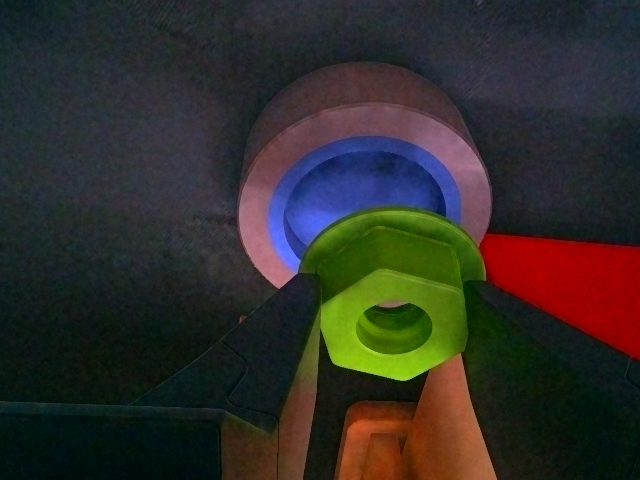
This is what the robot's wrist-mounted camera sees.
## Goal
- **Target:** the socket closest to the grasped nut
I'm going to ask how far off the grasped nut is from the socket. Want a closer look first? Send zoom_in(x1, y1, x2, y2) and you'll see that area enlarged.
zoom_in(260, 80, 590, 410)
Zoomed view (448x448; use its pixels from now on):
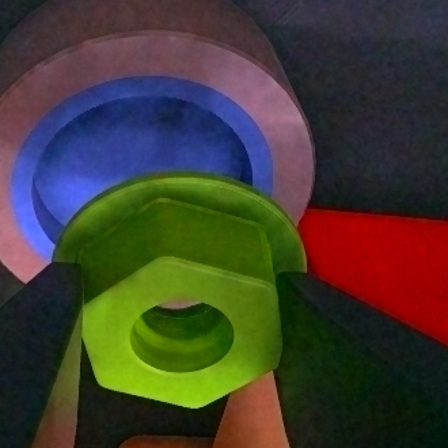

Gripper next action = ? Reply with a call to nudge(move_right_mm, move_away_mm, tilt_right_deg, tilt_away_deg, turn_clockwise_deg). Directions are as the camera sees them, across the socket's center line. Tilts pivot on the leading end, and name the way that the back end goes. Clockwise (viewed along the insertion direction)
nudge(-3.2, 3.3, 4, 0, 0)

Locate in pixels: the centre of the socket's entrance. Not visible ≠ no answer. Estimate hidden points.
[142, 192]

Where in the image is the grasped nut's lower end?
[176, 271]

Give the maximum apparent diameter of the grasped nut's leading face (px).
253 px

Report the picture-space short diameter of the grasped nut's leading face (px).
188 px

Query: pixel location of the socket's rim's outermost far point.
[155, 273]

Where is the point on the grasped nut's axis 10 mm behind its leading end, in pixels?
[180, 324]

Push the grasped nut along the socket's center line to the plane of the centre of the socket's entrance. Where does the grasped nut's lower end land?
[159, 173]

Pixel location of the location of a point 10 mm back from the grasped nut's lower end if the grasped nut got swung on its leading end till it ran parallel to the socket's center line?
[185, 323]
